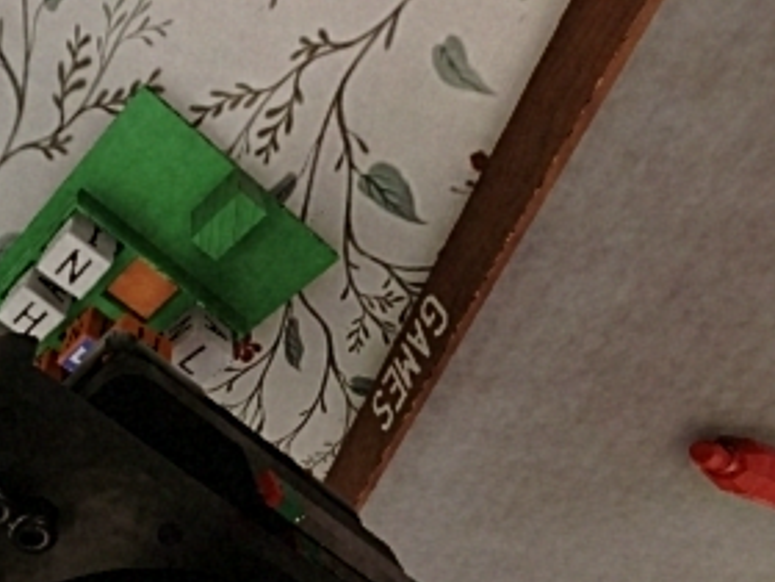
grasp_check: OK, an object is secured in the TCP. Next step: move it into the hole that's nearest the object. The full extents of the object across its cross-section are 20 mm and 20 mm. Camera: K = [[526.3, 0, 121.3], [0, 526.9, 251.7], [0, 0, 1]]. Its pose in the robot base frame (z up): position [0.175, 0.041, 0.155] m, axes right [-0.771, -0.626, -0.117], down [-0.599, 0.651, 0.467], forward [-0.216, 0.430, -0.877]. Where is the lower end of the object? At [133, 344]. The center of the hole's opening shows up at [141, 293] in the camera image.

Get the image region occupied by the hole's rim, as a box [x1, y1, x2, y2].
[100, 256, 184, 328]
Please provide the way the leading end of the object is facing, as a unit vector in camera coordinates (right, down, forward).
[0.15, -0.49, 0.86]
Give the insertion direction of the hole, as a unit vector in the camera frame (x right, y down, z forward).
[0.12, -0.47, 0.88]
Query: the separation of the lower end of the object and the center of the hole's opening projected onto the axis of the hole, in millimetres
31.8 mm
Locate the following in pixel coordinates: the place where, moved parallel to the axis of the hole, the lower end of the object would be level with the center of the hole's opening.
[141, 294]
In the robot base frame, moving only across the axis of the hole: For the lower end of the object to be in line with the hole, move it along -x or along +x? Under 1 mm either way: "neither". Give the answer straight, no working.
neither
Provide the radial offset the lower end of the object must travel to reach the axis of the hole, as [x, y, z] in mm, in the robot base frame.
[0.1, -0.2, 0.0]
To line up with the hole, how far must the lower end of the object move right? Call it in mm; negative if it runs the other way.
0.0
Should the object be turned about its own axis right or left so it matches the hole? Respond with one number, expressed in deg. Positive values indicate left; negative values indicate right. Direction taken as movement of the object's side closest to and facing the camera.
-5
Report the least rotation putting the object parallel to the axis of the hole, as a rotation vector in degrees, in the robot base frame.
[2, 0, 0]
